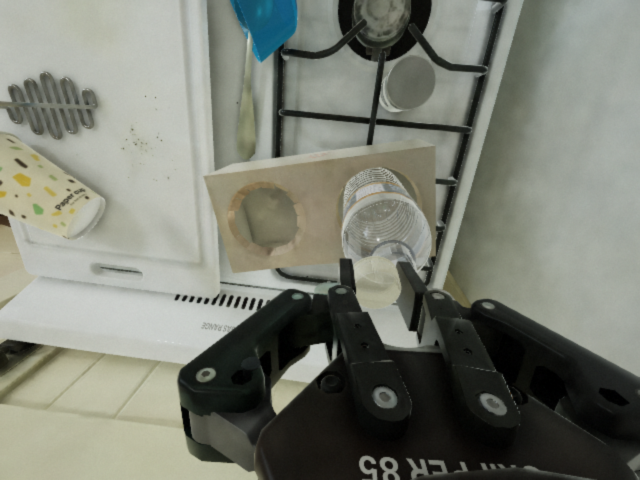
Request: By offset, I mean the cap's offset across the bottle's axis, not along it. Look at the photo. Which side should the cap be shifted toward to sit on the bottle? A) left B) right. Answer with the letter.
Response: B
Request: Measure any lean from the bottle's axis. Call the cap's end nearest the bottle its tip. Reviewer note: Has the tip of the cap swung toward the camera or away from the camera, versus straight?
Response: The tip has swung 8° toward the camera.
